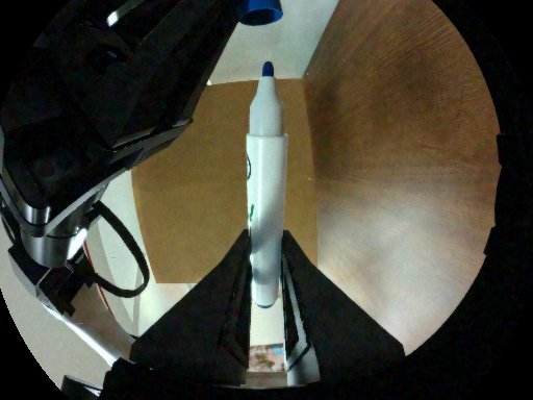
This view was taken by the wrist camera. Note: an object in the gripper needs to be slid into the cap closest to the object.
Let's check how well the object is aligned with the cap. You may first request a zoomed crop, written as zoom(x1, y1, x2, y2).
zoom(160, 0, 330, 170)
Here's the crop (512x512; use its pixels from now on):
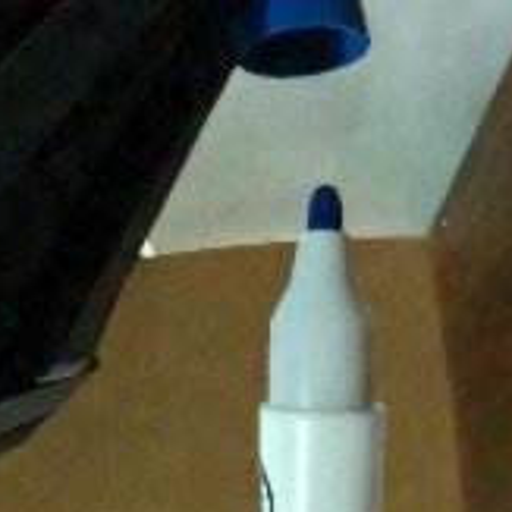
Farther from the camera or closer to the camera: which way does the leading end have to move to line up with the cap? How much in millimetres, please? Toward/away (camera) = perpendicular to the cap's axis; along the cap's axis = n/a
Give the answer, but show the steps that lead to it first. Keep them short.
Leading end at [325, 183], cap at [303, 52]
Gap along the axis ≈ 16.9 mm
Pushed straight in, it lands at [304, 64]
Its miss has a component of 12.0 px farther from the camera
Scale that way ≈ 3.29 px/mm
Offset = 12.0 / 3.29 = 3.6 mm
So: 3.6 mm closer
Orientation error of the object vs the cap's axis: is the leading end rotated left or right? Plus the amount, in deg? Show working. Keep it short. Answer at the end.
Leading end at [325, 183]
30 mm back along its center line: [322, 423]
If it were straight, that would be at [361, 420]
The difference has a component of 39.0 px left
At about 8.1 px/mm, that's 39.0 / 8.1 = 4.8 mm
Its tail end leans asin(4.8 / 30) = 9° that way, so its leading end points right
So: 9 degrees right
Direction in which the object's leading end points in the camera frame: [0.01, -0.89, -0.45]
